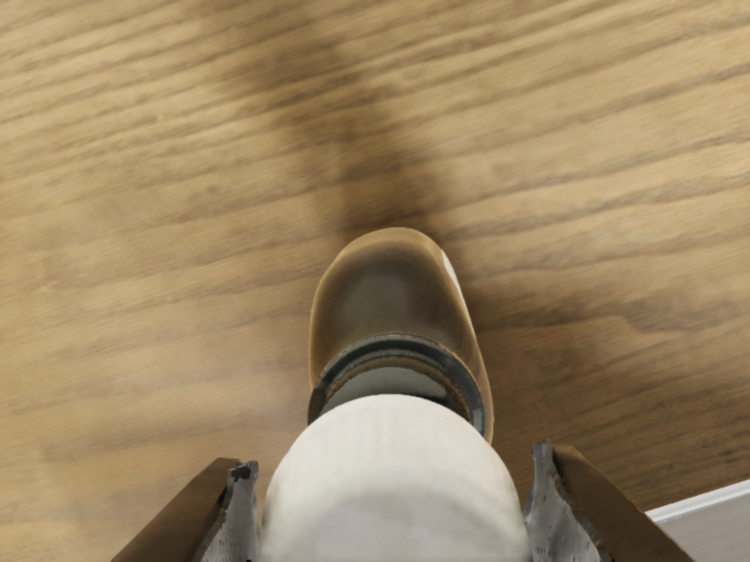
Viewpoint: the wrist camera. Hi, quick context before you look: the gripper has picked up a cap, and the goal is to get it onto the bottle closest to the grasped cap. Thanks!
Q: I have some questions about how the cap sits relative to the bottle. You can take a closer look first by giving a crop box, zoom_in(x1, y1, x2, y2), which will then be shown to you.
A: zoom_in(230, 222, 570, 562)
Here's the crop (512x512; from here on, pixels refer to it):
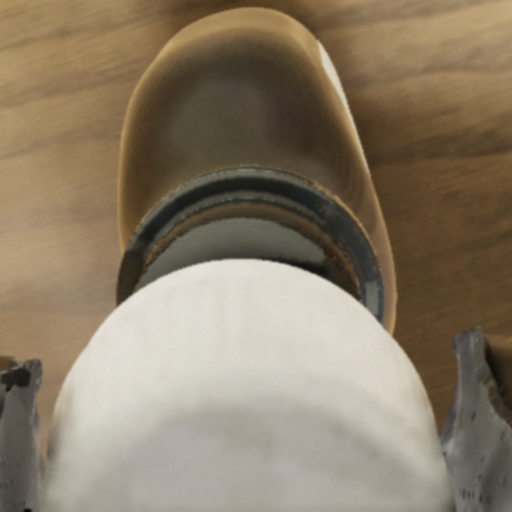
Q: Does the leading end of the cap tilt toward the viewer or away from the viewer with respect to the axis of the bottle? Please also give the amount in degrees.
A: 3.9° toward
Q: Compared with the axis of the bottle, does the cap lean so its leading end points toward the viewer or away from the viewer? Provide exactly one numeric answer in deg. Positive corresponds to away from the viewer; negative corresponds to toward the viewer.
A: -3.9
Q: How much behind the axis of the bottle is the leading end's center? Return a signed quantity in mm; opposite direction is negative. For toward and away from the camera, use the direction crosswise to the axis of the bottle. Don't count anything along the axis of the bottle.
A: 0.4
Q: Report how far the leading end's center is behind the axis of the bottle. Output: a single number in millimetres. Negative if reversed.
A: 0.4
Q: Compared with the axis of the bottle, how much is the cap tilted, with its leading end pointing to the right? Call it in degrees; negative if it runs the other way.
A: -5.1
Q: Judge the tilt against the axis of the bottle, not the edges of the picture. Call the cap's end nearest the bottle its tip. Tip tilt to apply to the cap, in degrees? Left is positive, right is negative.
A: -5.1°
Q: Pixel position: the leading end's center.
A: (240, 419)
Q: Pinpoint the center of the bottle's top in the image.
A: (242, 349)
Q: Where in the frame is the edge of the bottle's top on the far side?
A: (227, 466)
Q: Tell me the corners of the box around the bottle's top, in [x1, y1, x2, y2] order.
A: [118, 229, 368, 466]
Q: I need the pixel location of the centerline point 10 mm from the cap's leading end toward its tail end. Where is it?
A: (244, 481)
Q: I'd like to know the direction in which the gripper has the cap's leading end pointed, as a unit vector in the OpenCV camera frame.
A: [-0.01, -0.21, 0.98]
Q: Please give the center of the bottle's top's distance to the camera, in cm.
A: 12.1 cm
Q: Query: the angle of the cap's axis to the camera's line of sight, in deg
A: 27.5
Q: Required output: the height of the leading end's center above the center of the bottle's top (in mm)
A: 15.6
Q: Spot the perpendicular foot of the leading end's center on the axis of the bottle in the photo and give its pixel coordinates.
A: (234, 413)
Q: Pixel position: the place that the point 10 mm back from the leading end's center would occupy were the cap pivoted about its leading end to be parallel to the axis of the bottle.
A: (234, 471)
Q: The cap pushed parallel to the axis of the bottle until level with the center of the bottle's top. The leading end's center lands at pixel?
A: (248, 354)
